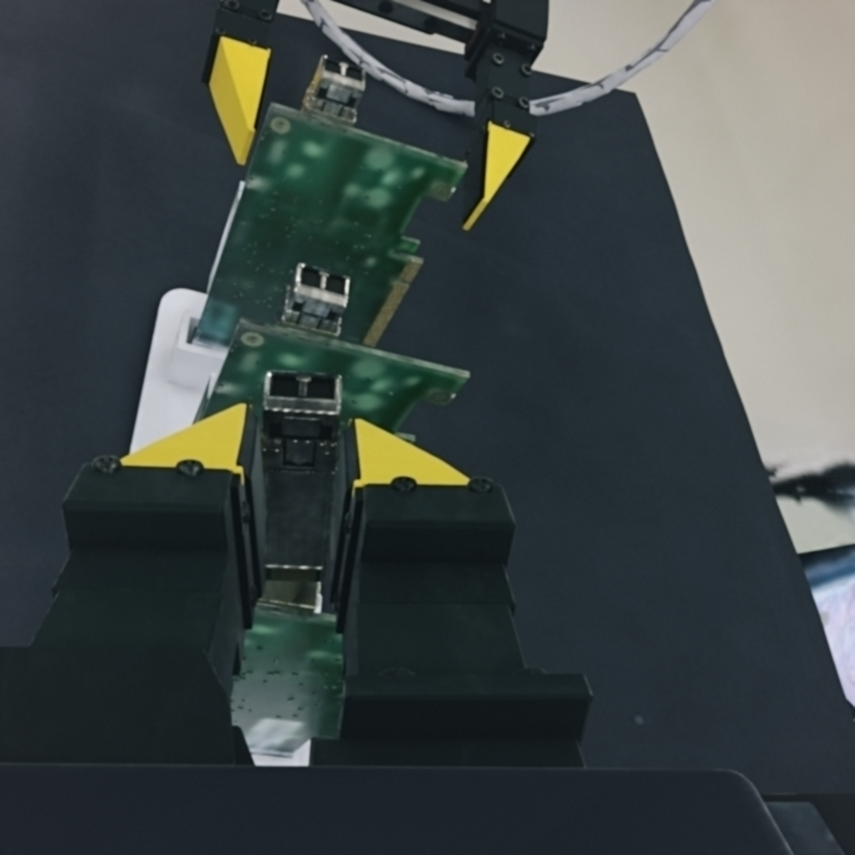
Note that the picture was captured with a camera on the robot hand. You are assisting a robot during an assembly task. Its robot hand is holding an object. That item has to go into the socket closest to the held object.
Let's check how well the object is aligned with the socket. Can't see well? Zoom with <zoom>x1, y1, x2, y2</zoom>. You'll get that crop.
<zoom>180, 390, 440, 650</zoom>
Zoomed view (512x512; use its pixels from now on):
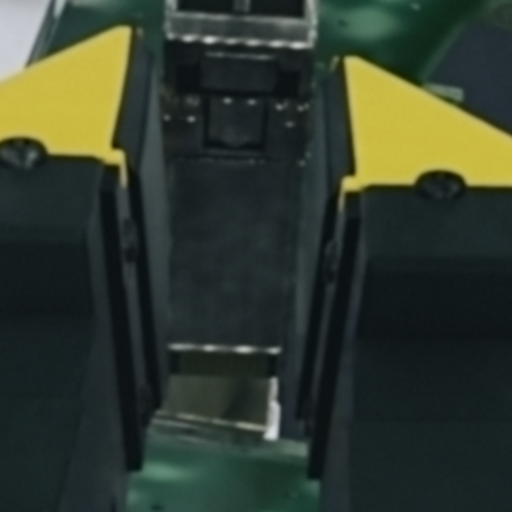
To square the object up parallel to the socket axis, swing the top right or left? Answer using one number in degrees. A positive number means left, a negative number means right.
-14
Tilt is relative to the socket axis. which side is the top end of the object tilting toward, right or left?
left
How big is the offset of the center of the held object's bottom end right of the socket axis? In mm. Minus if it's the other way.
0.4
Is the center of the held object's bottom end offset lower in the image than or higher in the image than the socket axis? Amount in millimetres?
lower, 1.5 mm
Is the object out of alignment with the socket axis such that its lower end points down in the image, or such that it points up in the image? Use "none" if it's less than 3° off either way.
down
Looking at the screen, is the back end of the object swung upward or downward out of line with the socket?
upward
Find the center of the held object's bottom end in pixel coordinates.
(223, 376)
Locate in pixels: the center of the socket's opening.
(210, 378)
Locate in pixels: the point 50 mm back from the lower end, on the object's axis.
(239, 49)
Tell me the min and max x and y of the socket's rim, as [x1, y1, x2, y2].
[144, 327, 273, 428]
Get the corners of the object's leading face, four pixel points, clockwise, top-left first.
(162, 343), (286, 348), (284, 410), (157, 406)
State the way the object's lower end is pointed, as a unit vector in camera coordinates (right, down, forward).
[-0.12, 0.71, 0.70]
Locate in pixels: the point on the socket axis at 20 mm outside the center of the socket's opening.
(260, 308)
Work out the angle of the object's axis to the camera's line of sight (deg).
36°
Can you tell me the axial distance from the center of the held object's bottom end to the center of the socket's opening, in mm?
4.4 mm
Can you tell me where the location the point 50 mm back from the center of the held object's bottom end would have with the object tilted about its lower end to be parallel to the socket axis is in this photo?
(371, 173)
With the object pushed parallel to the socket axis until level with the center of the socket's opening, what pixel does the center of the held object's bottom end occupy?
(212, 391)
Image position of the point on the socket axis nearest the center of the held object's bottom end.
(220, 363)
